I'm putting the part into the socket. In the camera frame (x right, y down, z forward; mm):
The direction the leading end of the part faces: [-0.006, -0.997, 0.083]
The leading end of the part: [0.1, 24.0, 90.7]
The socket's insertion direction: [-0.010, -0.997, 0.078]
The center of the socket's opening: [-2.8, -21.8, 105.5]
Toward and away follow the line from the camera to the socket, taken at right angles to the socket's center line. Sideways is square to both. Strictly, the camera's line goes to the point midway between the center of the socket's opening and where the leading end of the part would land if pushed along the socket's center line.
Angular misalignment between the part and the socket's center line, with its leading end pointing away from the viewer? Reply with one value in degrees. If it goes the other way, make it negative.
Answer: 0

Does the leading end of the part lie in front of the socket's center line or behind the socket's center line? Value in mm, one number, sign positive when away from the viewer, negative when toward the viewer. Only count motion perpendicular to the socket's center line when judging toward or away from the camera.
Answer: -11

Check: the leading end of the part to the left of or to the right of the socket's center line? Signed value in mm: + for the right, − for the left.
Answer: 2

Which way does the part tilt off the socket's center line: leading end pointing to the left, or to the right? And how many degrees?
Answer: 0°
